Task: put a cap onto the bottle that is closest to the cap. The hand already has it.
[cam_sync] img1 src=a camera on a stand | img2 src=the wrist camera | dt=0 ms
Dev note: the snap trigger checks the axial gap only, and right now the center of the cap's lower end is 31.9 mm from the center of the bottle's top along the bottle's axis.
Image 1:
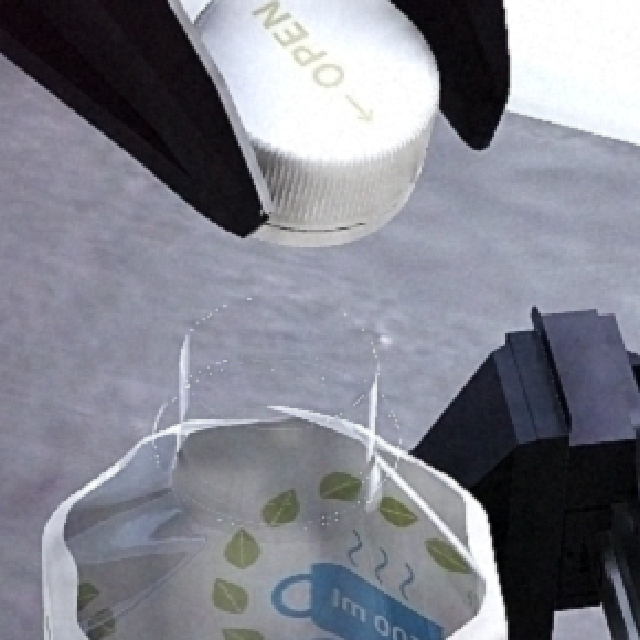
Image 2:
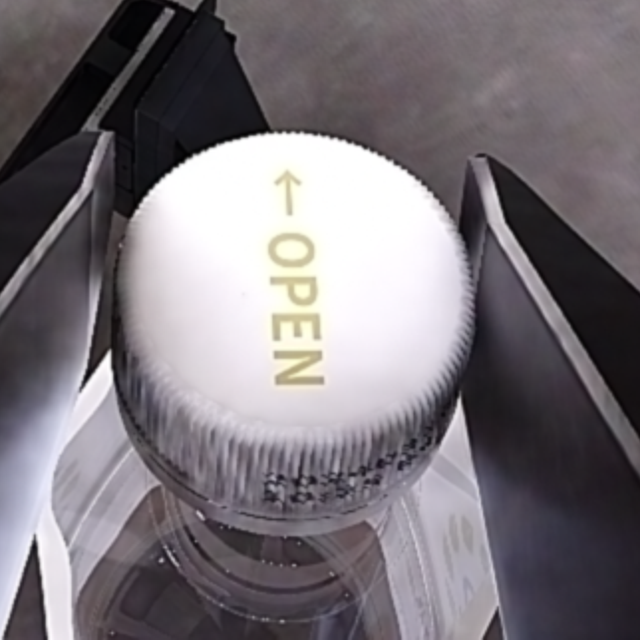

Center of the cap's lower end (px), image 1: (294, 147)
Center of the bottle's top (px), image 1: (279, 360)
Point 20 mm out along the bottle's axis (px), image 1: (283, 238)
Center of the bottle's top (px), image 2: (291, 441)
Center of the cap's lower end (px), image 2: (284, 368)
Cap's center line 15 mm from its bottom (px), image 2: (297, 273)
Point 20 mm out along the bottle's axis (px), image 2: (303, 389)
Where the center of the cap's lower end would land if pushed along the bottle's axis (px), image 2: (267, 455)
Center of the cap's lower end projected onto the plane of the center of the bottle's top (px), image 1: (287, 345)
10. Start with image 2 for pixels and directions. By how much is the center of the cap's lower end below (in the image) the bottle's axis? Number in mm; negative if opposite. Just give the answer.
1.5
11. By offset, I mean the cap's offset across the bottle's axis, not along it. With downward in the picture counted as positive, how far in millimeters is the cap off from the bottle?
+1.5 mm
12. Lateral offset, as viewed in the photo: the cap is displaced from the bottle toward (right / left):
Left
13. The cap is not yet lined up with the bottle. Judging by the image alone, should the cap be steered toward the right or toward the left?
Toward the right
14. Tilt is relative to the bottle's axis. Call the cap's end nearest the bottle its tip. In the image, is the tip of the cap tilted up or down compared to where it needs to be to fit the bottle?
down
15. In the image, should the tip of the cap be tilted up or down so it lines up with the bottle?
up
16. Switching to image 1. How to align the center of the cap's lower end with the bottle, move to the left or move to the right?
Left
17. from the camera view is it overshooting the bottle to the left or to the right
to the right
